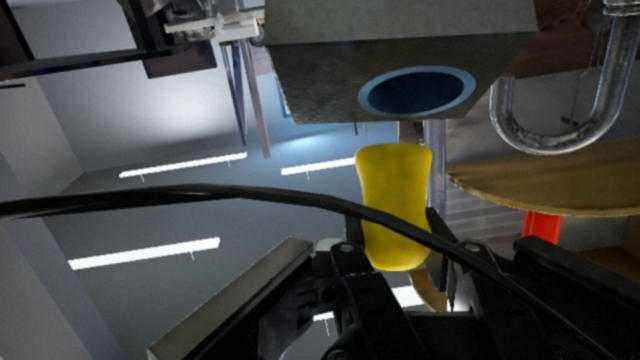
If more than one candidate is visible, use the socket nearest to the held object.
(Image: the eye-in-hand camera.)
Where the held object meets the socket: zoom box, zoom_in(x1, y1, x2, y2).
zoom_in(220, 0, 550, 330)
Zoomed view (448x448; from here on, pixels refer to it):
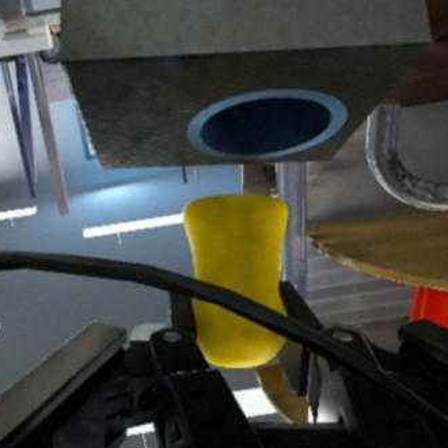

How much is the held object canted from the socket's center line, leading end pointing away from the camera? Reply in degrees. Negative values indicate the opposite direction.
-5

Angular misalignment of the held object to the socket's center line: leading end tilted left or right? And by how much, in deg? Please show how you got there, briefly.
Leading end at [233, 204]
50 mm back along its center line: [237, 360]
If it were straight, that would be at [242, 361]
The difference has a component of 6.0 px left
At about 3.3 px/mm, that's 6.0 / 3.3 = 1.8 mm
Its rear end leans asin(1.8 / 50) = 2° that way, so its leading end points right
=> Right, 2°

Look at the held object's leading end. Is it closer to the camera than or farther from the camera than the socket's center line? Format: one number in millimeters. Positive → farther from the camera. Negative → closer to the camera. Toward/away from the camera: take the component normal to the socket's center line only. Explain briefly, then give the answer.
Leading end at [233, 204], socket at [263, 129]
Gap along the axis ≈ 11.4 mm
Pushed straight in, it lands at [231, 171]
Its miss has a component of 37.7 px farther from the camera
Scale that way ≈ 1.3 px/mm
Offset = 37.7 / 1.3 = 29.0 mm
=> 29.0
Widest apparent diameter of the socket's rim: 132 px
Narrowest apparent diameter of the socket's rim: 55 px
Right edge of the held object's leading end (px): [286, 201]
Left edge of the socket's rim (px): [199, 137]
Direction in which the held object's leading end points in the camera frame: [0.00, -0.99, 0.12]
